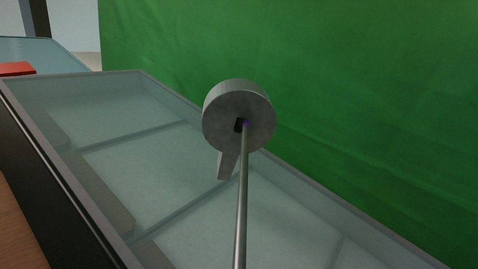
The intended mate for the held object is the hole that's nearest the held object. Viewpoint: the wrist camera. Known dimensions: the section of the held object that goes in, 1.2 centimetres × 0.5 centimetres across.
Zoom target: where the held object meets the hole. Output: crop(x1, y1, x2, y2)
crop(200, 70, 300, 170)
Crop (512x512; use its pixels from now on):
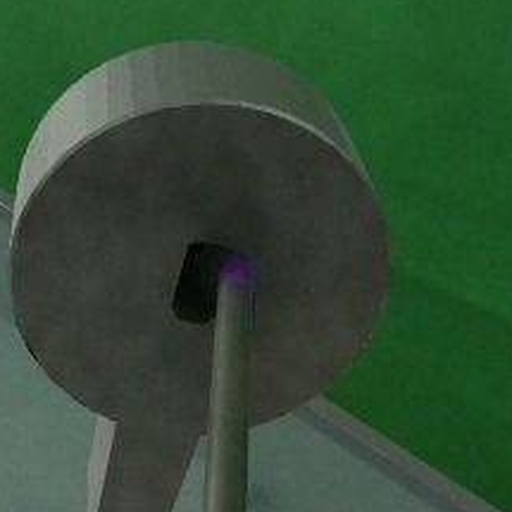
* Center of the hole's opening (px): (202, 284)
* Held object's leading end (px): (238, 283)
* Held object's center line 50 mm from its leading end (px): (229, 481)
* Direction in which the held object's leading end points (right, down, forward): [0.05, -0.52, 0.85]
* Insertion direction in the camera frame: [-0.08, -0.53, 0.84]
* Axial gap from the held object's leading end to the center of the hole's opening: 2.2 mm
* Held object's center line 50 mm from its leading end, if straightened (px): (281, 486)
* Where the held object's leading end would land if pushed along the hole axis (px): (236, 276)
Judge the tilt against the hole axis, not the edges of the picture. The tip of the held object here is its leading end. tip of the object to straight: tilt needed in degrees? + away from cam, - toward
-2°
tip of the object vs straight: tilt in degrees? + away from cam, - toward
+2°
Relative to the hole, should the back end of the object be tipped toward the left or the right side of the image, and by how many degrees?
Toward the right side, 7 degrees
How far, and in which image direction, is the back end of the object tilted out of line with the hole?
7° to the left
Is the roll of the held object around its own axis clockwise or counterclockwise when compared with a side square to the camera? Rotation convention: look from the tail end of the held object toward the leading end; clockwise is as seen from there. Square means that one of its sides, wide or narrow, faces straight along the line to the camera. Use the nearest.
Counterclockwise
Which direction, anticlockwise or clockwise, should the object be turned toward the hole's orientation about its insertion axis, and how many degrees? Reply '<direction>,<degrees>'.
clockwise,20
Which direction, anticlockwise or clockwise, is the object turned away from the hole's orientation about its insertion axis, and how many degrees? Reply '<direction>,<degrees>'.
anticlockwise,20
